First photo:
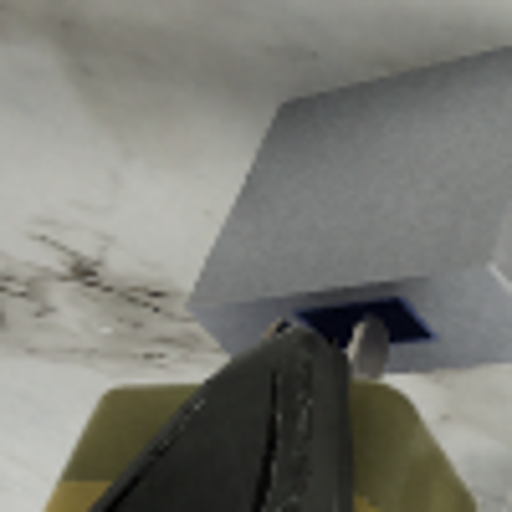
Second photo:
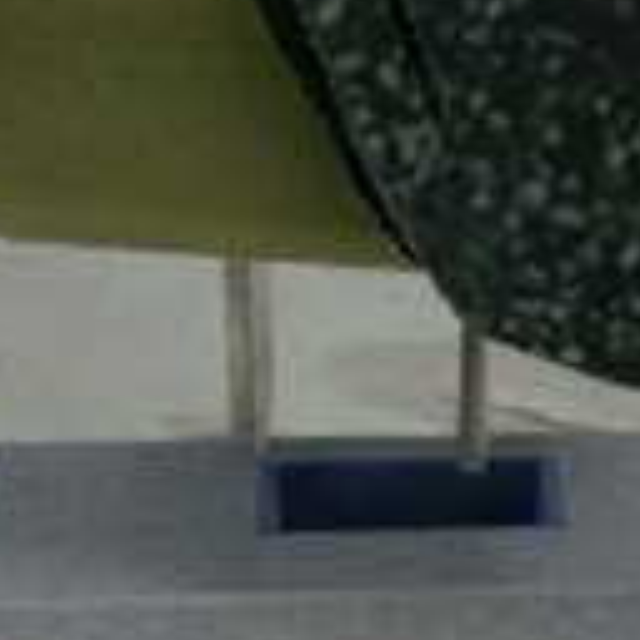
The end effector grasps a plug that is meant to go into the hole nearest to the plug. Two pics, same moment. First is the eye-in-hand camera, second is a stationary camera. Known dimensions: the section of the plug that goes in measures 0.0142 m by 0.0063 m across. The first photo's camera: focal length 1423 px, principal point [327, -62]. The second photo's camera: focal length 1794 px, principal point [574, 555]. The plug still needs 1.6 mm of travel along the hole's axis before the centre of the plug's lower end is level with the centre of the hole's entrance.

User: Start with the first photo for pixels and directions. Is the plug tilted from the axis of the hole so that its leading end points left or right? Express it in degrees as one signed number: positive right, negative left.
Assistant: -1
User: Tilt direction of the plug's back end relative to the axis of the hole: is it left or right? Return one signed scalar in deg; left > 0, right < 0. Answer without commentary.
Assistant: -1
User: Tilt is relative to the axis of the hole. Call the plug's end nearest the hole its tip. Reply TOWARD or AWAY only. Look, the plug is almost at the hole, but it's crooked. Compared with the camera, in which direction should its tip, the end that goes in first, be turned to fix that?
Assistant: TOWARD
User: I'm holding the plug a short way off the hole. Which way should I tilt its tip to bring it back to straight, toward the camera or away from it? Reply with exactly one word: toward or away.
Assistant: toward
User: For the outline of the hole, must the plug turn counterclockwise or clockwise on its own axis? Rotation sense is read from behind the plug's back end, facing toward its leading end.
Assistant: Counterclockwise
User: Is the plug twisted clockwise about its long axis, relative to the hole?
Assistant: Yes
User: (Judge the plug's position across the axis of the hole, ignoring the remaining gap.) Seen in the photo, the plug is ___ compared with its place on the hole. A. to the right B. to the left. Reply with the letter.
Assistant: B
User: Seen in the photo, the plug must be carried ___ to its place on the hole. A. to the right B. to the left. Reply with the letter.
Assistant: A
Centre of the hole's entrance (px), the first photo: [364, 325]
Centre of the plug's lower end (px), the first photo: [332, 325]
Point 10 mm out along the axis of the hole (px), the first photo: [338, 396]
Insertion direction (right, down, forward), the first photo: [0.32, -0.64, 0.70]
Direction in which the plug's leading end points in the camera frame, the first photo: [0.30, -0.62, 0.73]
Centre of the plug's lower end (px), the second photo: [363, 452]
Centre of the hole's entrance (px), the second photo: [410, 494]
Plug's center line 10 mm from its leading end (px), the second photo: [363, 293]
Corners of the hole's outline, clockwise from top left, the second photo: [277, 464], [538, 459], [549, 525], [271, 532]
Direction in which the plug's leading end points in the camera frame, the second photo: [-0.07, 0.85, 0.53]
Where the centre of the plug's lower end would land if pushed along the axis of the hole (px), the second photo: [364, 475]
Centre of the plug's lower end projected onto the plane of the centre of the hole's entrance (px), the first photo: [336, 315]
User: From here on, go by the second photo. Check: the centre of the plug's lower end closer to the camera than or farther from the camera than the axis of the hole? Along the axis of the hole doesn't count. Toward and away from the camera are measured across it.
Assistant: Farther
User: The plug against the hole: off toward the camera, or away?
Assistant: away
